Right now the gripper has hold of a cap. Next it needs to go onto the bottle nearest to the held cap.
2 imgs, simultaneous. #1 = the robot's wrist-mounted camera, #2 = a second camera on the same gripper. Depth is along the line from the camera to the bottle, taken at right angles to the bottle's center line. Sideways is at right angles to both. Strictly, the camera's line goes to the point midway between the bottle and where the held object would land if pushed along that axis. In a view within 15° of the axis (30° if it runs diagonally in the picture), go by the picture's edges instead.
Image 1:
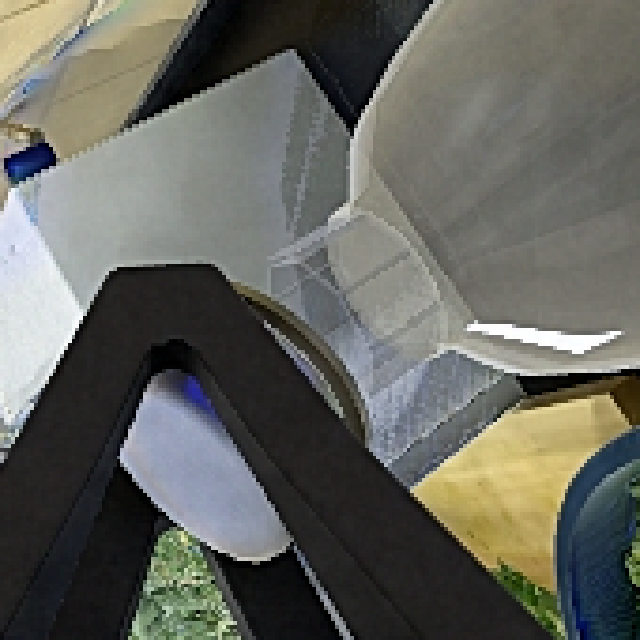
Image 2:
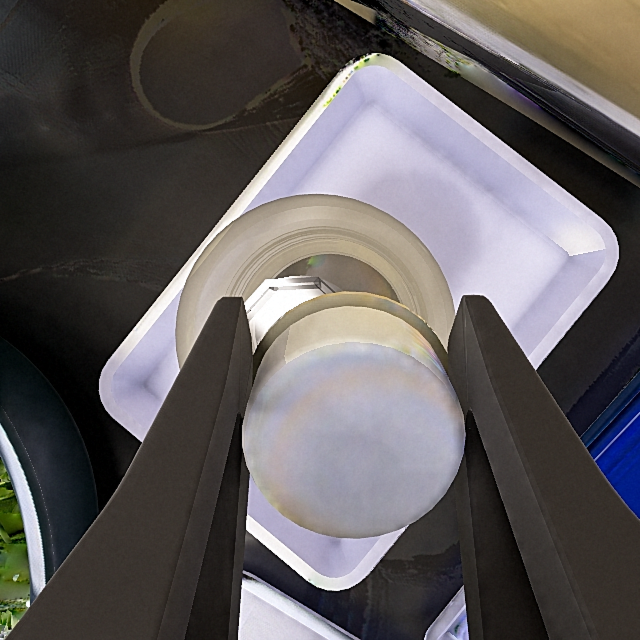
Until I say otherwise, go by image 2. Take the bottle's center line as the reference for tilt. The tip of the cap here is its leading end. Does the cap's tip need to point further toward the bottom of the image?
Yes
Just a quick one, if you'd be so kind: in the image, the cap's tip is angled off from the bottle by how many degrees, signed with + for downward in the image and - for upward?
-17°
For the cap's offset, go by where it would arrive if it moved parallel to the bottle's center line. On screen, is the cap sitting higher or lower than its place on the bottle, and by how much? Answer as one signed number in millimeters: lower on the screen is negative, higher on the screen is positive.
-7.3 mm
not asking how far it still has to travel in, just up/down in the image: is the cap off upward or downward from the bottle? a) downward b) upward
a
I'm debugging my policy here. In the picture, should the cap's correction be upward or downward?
Upward
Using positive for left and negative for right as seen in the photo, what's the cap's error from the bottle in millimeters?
-10.0 mm
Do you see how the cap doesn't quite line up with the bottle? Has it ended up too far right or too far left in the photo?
It's ended up too far right.
